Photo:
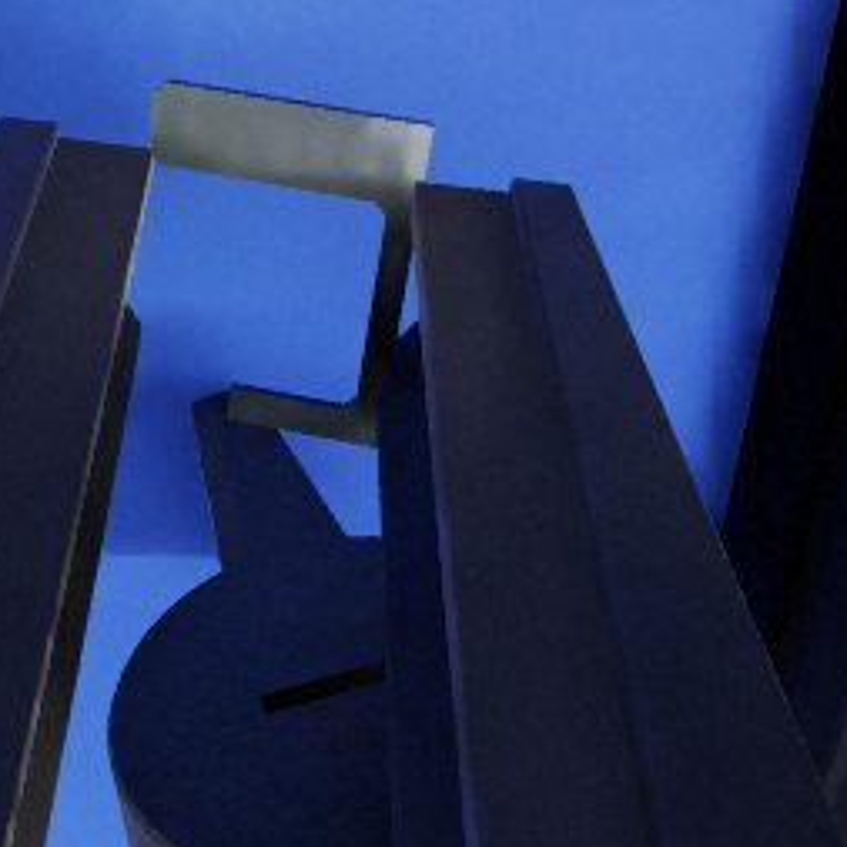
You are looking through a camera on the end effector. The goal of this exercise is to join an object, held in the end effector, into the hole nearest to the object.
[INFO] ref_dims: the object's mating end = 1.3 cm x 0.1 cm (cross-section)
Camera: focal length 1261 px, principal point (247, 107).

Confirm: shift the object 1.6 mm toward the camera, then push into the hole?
Not yet. Tilt the object's rear end 15° left and 3° away from the camera, pivoting on its leading end. Roll it 23° counterclockwise, as seen from its rear end. Then make that move, and slide it straight in.
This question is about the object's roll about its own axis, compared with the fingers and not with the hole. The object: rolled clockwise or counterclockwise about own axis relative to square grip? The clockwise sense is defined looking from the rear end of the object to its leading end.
clockwise
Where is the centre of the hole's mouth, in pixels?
(339, 683)
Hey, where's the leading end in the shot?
(302, 430)
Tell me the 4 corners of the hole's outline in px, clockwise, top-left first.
(259, 696), (410, 652), (419, 670), (265, 715)
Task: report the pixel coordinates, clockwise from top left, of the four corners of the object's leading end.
(229, 412), (379, 442), (378, 448), (227, 418)
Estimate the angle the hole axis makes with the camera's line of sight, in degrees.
48°
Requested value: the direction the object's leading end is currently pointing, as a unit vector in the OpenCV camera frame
[-0.11, 0.94, 0.33]
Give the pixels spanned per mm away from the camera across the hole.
8.2
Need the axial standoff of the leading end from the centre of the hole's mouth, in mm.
25.1 mm
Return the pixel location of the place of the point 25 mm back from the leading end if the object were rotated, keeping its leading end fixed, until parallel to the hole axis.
(260, 156)
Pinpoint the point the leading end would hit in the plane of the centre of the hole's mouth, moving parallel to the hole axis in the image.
(339, 670)
